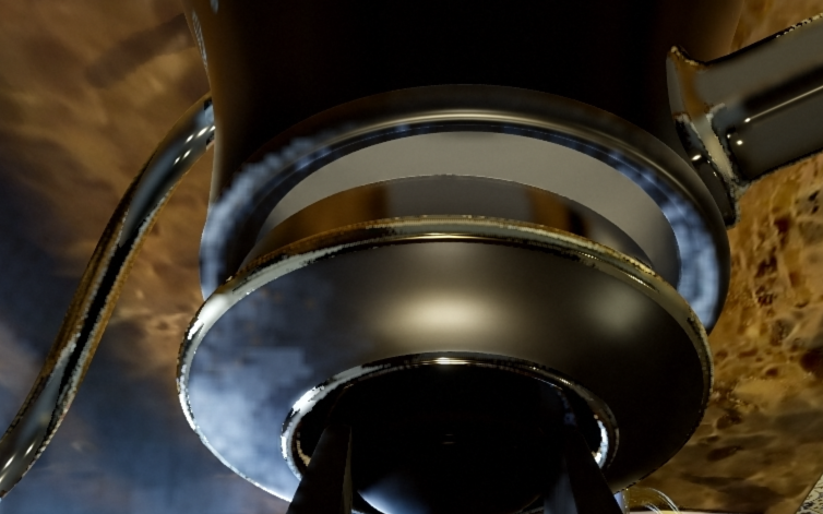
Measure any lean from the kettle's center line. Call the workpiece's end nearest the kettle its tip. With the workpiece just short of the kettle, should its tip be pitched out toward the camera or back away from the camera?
Out toward the camera
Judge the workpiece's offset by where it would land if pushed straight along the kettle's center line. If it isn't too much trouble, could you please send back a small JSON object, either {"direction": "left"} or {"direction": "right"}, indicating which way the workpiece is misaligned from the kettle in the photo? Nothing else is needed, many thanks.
{"direction": "left"}
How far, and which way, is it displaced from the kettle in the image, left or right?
3.1 mm left
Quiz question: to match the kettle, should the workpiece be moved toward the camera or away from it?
Away from it
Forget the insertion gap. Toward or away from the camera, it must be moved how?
Away from the camera
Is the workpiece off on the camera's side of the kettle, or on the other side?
the camera's side
